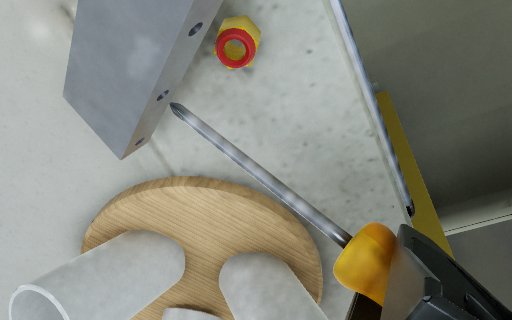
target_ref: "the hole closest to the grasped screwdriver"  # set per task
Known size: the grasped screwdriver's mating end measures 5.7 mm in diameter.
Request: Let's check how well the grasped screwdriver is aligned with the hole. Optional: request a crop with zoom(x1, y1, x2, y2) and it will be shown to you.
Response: zoom(120, 40, 220, 140)
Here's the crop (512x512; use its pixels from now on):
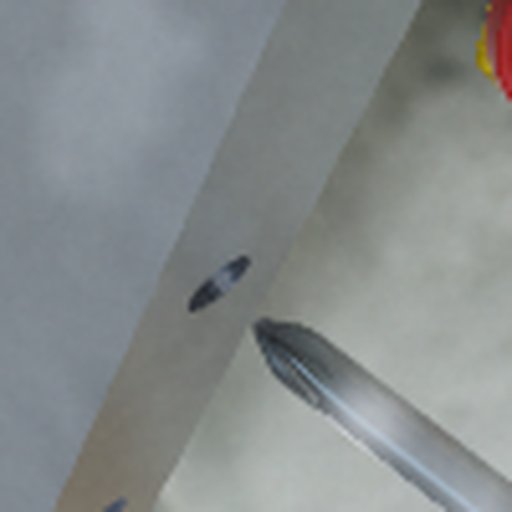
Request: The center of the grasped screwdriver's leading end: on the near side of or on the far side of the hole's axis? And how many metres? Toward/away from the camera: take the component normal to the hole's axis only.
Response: 0.0078 m to the far side
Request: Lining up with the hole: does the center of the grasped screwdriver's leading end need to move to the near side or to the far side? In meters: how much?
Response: 0.0078 m to the near side
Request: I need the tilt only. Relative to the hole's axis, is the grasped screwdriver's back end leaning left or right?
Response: Right
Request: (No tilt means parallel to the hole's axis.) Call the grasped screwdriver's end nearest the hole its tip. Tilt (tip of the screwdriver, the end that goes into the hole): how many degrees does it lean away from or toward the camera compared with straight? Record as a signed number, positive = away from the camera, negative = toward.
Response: 22°
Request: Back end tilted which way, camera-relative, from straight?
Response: Toward the camera.
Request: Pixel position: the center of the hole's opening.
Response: (219, 284)
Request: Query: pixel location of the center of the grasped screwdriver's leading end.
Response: (255, 323)
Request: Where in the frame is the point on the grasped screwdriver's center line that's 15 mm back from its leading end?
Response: (367, 411)
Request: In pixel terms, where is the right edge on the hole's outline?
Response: (249, 257)
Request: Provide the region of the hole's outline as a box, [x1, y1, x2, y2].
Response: [187, 256, 249, 311]
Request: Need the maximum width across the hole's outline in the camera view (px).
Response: 80
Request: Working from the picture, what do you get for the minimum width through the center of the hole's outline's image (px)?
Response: 22
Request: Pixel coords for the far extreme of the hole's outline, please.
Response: (226, 292)
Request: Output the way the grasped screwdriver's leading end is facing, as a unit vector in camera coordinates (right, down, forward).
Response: [-0.73, -0.56, 0.39]
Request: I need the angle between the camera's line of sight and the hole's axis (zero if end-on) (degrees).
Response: 74
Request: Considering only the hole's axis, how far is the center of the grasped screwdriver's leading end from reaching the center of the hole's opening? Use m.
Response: 0.0027 m
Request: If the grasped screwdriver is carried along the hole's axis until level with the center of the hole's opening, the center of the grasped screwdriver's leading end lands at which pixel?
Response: (235, 301)
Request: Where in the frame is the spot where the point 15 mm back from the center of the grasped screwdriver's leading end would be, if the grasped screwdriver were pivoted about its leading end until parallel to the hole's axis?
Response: (367, 446)
